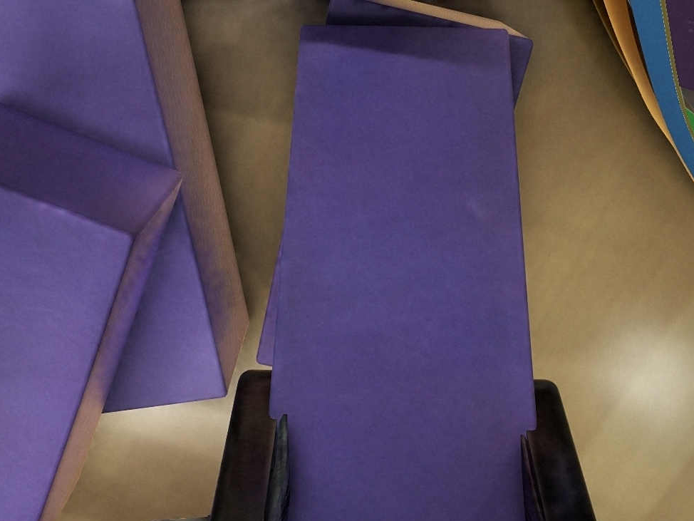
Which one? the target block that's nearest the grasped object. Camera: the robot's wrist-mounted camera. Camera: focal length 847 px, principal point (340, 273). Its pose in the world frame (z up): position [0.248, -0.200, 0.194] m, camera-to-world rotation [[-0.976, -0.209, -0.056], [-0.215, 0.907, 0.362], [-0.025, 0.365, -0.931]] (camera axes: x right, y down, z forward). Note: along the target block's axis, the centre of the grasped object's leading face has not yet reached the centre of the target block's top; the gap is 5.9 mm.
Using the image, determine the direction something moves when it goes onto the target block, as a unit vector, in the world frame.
[0.00, 0.00, -1.00]
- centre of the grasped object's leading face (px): (394, 235)
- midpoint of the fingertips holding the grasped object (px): (396, 412)
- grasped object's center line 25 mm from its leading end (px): (399, 273)
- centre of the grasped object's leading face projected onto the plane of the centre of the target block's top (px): (393, 225)
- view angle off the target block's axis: 18°
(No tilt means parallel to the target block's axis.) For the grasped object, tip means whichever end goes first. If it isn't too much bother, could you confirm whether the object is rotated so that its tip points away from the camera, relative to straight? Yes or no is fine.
Yes
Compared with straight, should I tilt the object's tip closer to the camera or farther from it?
Closer to the camera.
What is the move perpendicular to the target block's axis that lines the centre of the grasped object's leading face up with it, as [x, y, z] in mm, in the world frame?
[2.2, -1.6, 0.0]
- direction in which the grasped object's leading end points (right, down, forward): [0.03, -0.29, 0.96]
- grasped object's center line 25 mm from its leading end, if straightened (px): (400, 285)
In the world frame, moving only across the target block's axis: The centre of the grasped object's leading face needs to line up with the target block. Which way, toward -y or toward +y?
-y
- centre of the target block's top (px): (384, 215)
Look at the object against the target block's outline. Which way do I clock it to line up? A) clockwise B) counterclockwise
A
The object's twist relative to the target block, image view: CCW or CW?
CCW
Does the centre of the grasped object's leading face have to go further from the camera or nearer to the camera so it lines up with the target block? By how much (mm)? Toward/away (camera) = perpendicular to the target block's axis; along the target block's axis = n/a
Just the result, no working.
2 mm nearer
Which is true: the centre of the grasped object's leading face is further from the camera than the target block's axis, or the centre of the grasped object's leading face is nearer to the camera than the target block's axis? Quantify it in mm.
2 mm further
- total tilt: 5°
